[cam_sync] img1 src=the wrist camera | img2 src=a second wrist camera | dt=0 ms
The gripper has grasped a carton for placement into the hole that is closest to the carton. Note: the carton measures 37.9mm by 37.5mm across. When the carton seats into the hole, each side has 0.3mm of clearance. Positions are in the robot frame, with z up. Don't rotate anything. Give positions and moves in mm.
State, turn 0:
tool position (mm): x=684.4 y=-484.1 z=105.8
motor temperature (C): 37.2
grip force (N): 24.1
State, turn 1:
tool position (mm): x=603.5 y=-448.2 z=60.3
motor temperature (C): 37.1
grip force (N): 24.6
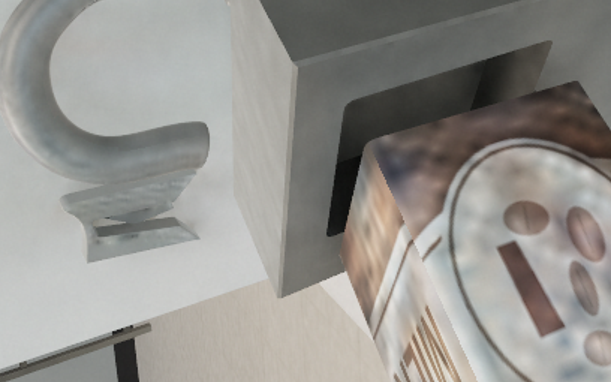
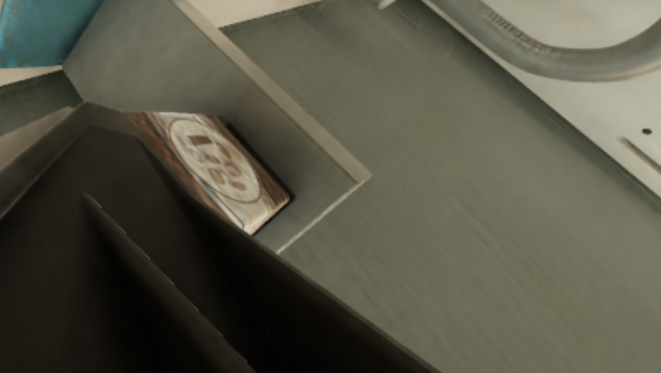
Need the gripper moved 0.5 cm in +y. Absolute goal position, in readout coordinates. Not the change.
x=603.5 y=-443.2 z=60.3

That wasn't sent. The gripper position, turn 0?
x=684.4 y=-484.1 z=105.8

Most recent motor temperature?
37.1 C
